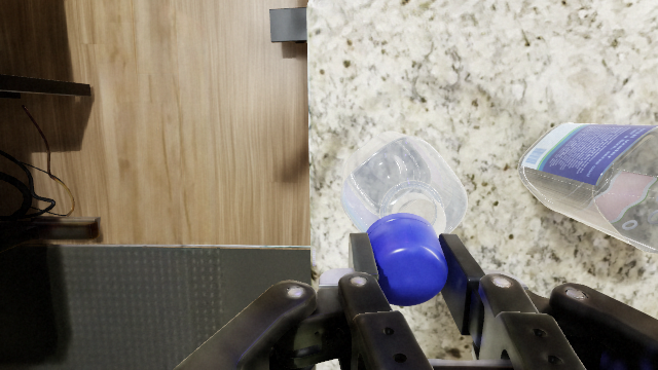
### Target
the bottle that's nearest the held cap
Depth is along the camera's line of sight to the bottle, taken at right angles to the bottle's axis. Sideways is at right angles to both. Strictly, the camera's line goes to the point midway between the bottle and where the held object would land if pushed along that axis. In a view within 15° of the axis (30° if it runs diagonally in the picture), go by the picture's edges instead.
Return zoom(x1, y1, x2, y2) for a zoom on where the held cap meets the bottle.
zoom(300, 160, 470, 330)
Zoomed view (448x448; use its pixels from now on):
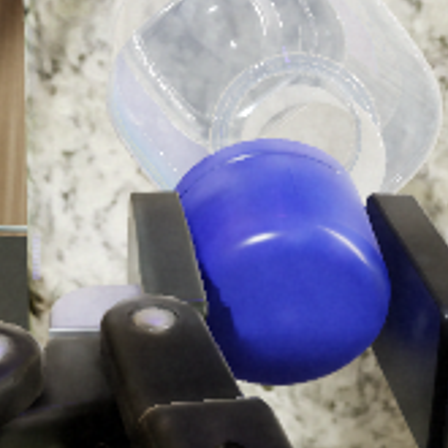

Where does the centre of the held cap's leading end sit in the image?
(261, 219)

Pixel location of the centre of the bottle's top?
(312, 162)

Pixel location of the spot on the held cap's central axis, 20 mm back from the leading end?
(284, 307)

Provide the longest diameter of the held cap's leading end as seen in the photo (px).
198 px

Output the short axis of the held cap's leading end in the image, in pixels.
157 px

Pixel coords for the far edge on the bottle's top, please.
(345, 225)

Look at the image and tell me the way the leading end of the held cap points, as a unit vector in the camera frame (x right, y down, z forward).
[-0.01, -0.48, 0.87]

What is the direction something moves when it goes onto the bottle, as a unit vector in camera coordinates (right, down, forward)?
[0.05, -0.16, 0.99]

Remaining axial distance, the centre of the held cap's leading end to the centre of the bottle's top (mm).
22.0 mm

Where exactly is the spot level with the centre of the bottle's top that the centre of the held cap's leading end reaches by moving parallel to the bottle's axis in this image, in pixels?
(247, 182)

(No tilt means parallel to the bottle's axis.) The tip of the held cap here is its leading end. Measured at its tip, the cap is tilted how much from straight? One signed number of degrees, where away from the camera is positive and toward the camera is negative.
-19.2°

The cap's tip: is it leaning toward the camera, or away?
toward

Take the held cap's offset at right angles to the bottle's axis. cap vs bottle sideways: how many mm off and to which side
11.6 mm, left

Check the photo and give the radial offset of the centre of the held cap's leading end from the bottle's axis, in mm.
11.8 mm
